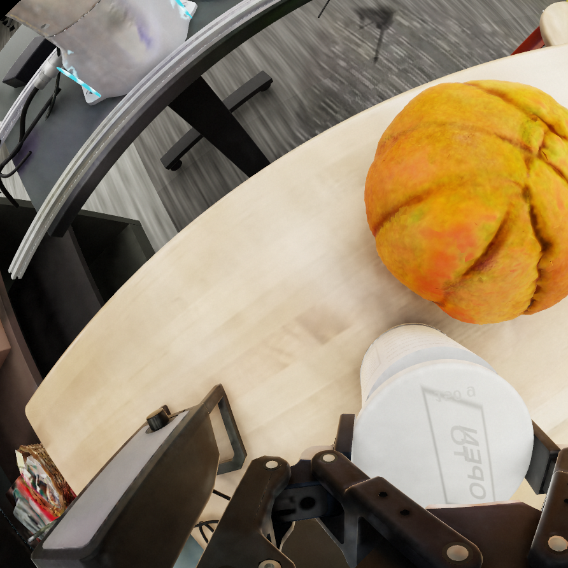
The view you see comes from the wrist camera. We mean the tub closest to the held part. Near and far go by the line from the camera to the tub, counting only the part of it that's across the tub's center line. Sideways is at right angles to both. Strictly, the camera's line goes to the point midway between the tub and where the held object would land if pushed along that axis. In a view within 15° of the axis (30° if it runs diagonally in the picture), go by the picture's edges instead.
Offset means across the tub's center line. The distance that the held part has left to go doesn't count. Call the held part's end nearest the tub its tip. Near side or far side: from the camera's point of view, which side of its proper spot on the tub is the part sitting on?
Far side

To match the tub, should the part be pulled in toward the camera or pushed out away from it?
Pulled in

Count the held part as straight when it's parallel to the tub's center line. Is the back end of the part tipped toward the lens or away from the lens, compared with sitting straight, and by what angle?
Toward the lens, 3°

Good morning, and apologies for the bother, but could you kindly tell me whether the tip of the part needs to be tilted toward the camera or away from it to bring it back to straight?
Toward

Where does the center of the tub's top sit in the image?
(438, 421)

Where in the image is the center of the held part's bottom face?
(442, 449)

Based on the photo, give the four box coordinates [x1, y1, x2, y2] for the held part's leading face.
[350, 358, 526, 523]

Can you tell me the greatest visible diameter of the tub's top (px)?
151

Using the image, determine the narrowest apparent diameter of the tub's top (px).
135

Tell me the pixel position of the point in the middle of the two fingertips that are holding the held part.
(433, 424)

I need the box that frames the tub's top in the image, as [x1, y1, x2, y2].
[363, 347, 509, 485]

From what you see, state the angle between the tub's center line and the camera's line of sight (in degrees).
26

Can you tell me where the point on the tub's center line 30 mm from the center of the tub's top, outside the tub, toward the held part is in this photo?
(454, 450)

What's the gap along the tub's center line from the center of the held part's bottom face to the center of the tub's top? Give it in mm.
20.5 mm

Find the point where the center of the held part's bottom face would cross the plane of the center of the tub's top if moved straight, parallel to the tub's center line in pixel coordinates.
(433, 430)
